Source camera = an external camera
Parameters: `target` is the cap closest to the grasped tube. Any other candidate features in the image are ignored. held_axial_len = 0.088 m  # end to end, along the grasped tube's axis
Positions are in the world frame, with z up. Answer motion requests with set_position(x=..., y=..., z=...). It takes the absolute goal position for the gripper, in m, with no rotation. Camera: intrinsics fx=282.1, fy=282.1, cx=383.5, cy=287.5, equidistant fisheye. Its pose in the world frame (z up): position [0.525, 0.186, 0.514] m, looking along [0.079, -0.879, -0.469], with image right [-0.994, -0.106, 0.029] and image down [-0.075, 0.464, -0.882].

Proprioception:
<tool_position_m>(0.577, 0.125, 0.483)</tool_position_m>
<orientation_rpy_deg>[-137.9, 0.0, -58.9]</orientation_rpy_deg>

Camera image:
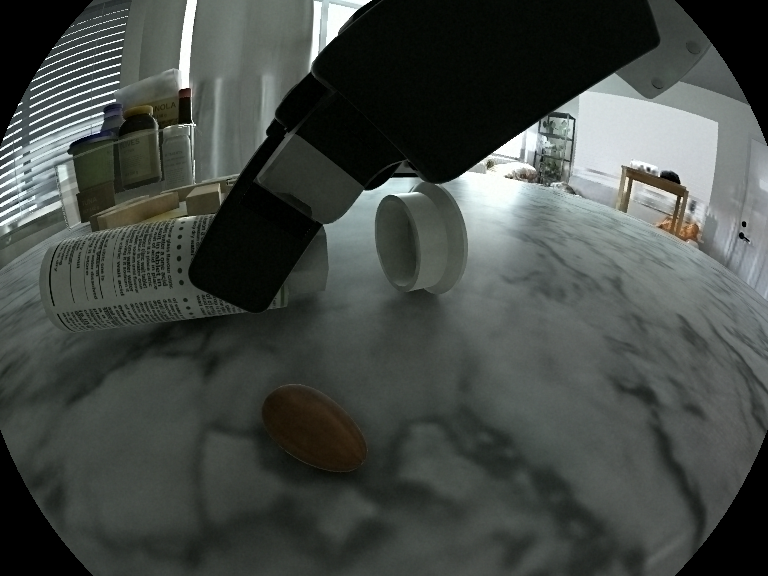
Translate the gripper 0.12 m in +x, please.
set_position(x=0.697, y=0.125, z=0.483)
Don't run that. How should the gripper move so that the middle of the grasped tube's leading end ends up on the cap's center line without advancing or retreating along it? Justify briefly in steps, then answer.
Now at (0.577, 0.125, 0.483)
Move by (-0.006, 0.009, 0.003)
x: 0.577 - 0.006 = 0.571
y: 0.125 + 0.009 = 0.134
z: 0.483 + 0.003 = 0.486
=> set_position(x=0.571, y=0.134, z=0.486)
